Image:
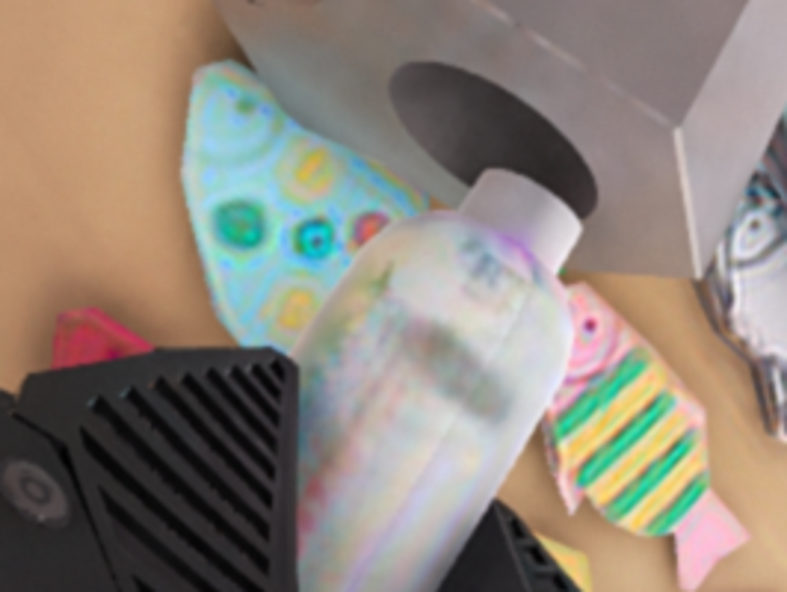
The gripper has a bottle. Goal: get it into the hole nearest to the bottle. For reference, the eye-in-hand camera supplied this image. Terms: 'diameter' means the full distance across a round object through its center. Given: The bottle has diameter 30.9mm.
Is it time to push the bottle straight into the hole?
Not yet. Swing the bottle's tail end 3 deg towards the camera, pivoting on its leading end. Move the bottle 9 mm left and 5 mm towards the camera. Then slide it straight in.
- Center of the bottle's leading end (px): (531, 204)
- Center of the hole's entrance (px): (489, 147)
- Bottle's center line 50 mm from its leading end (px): (327, 524)
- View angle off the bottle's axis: 70 deg
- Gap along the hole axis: 2 mm
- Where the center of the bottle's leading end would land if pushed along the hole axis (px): (536, 195)
